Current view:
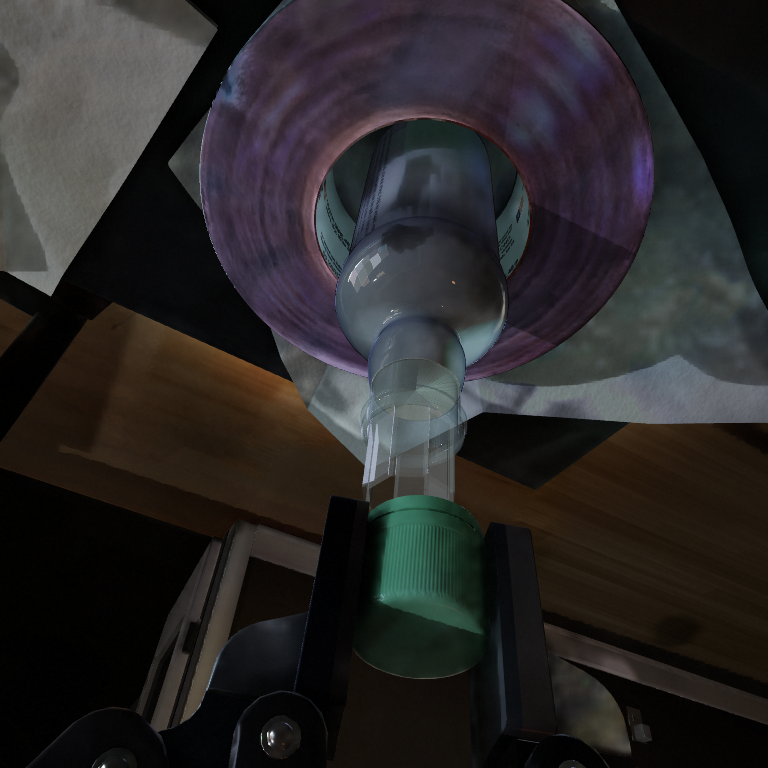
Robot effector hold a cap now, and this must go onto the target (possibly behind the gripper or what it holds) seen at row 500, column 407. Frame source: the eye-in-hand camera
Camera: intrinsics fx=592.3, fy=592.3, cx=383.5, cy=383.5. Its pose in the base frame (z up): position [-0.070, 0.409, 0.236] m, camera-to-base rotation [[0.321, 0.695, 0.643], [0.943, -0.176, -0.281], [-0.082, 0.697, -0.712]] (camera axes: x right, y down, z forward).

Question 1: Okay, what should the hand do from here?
Swing the cap's back end 9 deg to the far side, pivoting on its leading end. Move the cap 3.1 mm left. Then push it straight on.
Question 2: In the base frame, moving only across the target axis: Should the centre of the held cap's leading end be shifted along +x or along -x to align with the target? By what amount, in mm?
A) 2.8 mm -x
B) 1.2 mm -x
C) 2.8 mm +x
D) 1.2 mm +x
B
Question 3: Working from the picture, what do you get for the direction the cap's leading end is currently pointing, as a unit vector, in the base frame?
[0.15, -0.05, -0.99]
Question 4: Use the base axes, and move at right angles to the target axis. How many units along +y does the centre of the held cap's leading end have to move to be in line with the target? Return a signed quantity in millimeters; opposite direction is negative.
-2.9
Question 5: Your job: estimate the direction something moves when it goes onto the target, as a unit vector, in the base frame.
[0.00, 0.00, -1.00]
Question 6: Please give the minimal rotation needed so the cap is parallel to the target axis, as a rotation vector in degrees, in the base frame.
[3, 9, 0]
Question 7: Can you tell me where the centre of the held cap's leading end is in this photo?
[421, 538]
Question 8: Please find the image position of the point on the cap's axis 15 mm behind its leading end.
[418, 603]
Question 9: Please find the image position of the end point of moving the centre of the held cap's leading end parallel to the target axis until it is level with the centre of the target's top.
[422, 502]
